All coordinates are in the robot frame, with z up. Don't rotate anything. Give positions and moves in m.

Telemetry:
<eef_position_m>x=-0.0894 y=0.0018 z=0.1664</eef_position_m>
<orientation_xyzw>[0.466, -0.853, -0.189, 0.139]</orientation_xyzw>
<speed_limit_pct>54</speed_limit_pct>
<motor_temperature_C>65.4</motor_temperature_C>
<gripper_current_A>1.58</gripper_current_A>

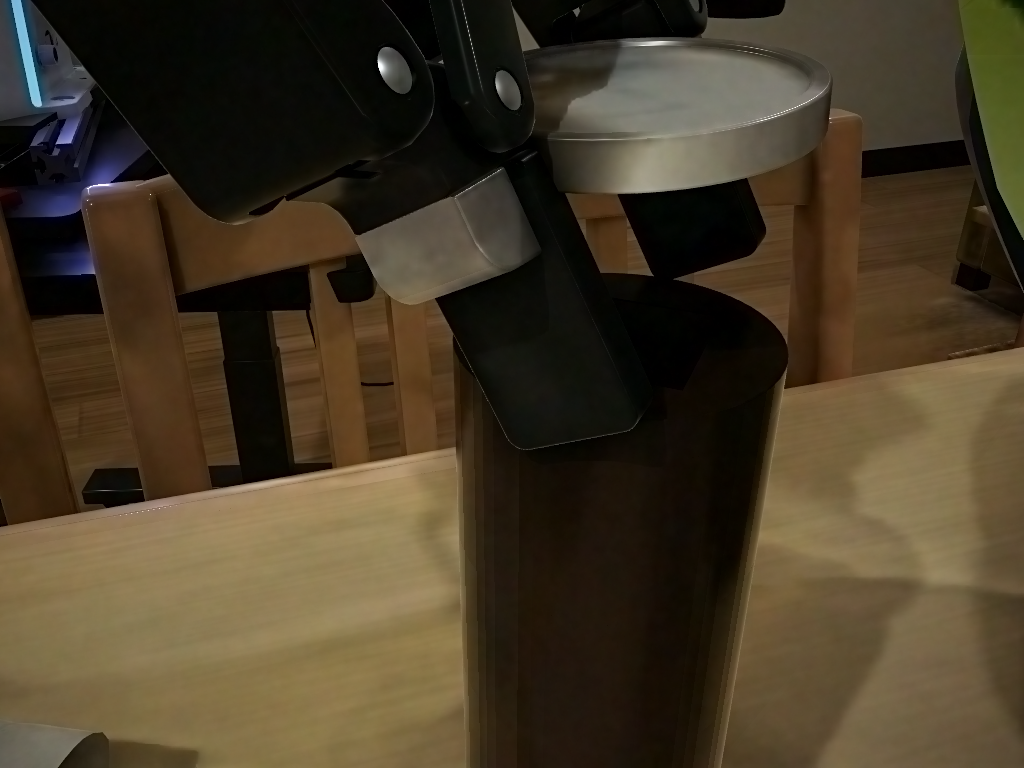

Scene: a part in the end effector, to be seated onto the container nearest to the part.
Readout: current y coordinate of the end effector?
0.0018
